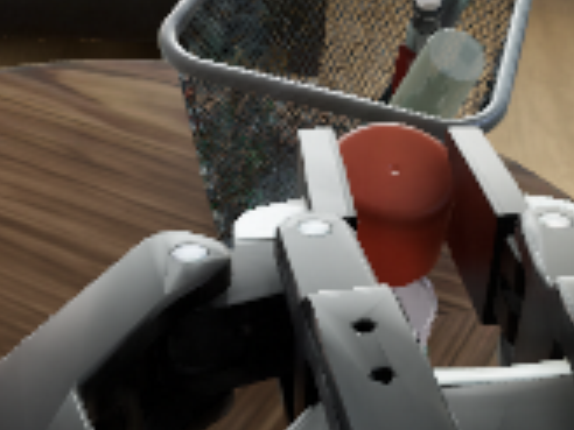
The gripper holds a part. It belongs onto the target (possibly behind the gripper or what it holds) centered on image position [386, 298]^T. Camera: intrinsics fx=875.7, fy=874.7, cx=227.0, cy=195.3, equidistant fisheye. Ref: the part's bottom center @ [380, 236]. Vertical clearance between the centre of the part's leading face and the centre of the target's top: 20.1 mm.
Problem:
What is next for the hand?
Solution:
Swing the part's upper end 3° away from the camera, pivoting on its bottom. Move the part 4.2 mm right. Then guide it straight on.
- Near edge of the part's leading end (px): [368, 287]
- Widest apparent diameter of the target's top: 103 px
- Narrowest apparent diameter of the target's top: 82 px
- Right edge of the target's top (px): [436, 309]
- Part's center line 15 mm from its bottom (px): [389, 190]
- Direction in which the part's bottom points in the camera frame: [0.01, 0.64, 0.77]
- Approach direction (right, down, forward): [0.00, 0.68, 0.73]
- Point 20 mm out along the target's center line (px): [399, 241]
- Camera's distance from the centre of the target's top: 19.8 cm
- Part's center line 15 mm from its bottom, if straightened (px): [389, 187]
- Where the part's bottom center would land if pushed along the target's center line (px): [368, 294]
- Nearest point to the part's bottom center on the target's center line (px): [399, 241]
